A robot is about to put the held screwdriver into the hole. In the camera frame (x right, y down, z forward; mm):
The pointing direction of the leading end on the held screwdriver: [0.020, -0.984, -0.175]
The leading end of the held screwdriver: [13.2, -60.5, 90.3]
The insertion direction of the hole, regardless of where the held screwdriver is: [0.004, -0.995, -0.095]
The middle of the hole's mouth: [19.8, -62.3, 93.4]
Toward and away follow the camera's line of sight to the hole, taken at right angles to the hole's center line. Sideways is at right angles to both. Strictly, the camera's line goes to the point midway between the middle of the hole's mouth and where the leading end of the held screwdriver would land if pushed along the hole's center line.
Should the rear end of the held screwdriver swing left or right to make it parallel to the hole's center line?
Right

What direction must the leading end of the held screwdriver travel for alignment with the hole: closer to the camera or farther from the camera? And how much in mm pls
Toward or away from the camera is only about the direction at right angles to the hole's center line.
Farther, 4.3 mm

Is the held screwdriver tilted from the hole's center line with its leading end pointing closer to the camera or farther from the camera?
Closer

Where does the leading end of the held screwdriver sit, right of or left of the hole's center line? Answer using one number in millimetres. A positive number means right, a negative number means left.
-6.0
